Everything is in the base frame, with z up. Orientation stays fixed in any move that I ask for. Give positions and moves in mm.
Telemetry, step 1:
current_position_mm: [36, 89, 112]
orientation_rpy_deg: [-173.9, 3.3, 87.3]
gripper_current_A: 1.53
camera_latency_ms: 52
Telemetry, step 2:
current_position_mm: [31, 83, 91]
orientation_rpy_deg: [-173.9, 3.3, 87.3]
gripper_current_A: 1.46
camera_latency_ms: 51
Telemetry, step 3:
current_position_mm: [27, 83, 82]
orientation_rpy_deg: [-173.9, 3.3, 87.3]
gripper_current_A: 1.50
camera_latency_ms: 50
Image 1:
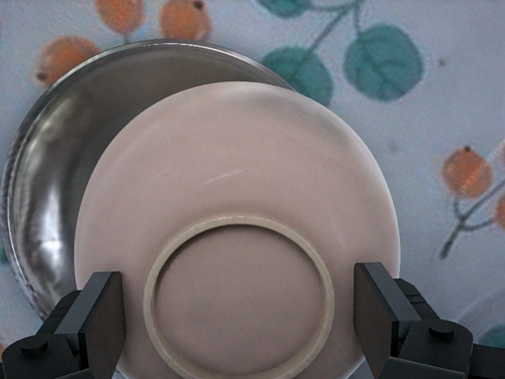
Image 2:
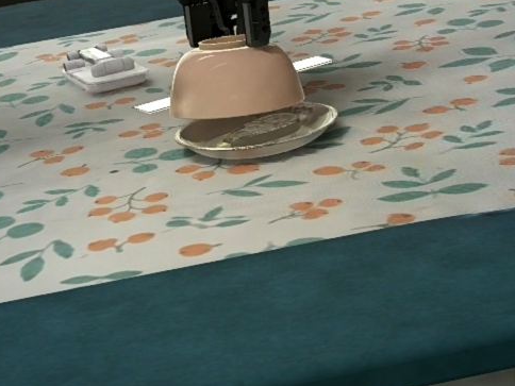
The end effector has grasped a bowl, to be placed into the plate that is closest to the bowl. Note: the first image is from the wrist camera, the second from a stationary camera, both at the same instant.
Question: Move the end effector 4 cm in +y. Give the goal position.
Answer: [27, 123, 82]
